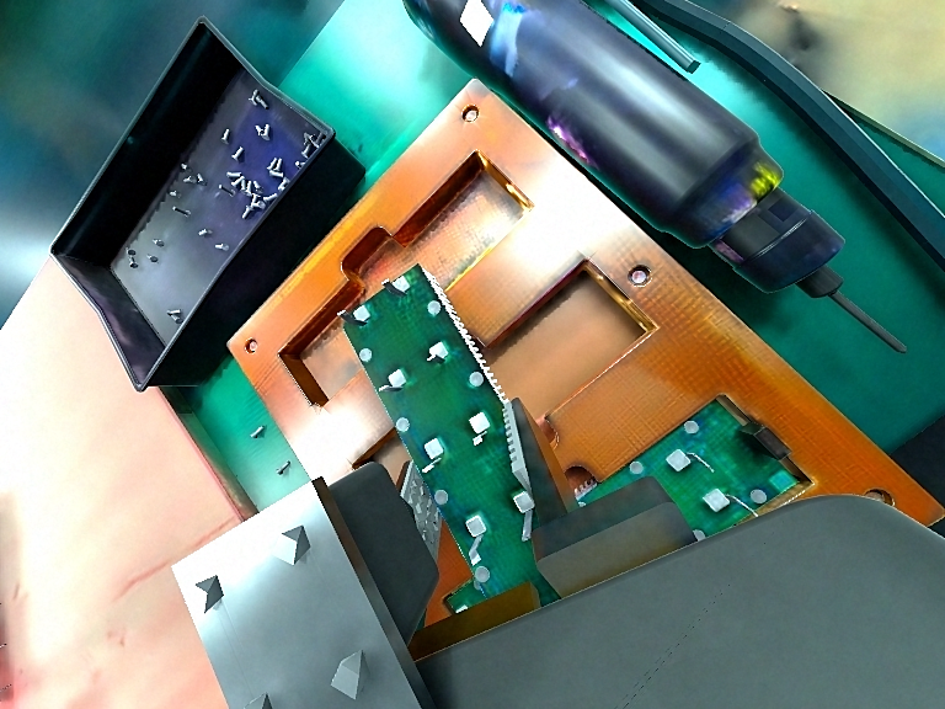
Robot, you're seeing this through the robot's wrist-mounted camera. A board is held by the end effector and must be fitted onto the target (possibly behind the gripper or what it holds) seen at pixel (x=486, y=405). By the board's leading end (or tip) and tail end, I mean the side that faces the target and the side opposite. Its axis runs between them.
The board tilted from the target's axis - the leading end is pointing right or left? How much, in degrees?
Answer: 0 deg

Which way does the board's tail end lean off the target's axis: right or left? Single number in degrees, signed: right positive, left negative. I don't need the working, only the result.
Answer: 0

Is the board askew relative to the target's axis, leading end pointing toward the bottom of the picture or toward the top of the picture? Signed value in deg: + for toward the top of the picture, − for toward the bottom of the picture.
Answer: 1

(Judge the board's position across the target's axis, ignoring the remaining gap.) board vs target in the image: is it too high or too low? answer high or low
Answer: low

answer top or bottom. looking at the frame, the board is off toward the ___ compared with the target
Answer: bottom

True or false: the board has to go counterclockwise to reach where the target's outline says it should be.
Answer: True.
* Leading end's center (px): (483, 453)
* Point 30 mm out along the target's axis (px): (471, 412)
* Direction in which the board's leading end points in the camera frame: [0.24, 0.04, 0.97]

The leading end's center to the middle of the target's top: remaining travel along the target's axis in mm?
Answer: Can't tell exactly from nearly end-on: roughly 9 to 26 mm. A look from the side would settle it.
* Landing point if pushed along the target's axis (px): (492, 442)
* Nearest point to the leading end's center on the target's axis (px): (476, 410)
